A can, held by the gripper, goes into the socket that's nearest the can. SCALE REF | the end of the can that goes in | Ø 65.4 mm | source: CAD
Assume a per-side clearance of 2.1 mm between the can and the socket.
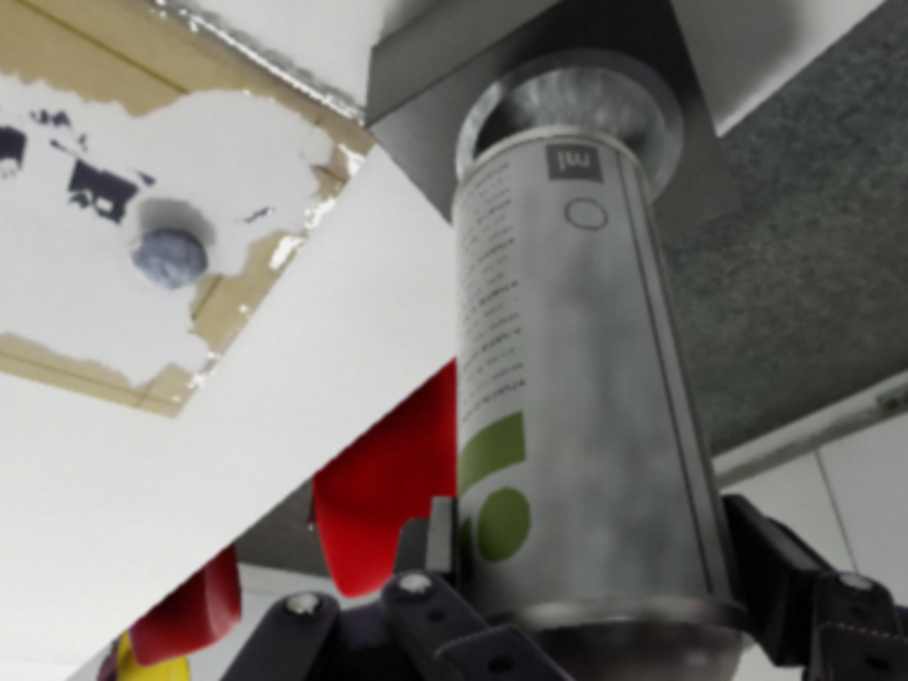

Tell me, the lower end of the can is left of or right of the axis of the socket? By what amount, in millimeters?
left, 9.0 mm
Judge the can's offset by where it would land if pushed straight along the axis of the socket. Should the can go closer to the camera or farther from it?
Farther
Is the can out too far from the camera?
No
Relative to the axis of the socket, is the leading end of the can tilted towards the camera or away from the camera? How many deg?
0°
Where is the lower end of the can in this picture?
[549, 212]
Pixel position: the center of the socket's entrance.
[568, 160]
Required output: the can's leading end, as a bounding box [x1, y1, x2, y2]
[452, 125, 648, 279]
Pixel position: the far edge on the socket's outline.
[577, 230]
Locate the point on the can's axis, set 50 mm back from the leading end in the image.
[563, 328]
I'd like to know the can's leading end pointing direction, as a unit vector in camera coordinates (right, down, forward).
[-0.02, -0.85, 0.52]
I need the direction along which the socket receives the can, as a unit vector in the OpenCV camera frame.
[-0.03, -0.85, 0.52]
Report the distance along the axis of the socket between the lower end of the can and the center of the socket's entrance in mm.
29.7 mm
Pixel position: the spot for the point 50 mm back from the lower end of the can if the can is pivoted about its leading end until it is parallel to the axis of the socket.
[564, 328]
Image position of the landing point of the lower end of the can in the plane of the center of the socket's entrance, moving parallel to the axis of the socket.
[541, 155]
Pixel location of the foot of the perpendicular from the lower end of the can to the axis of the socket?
[577, 217]
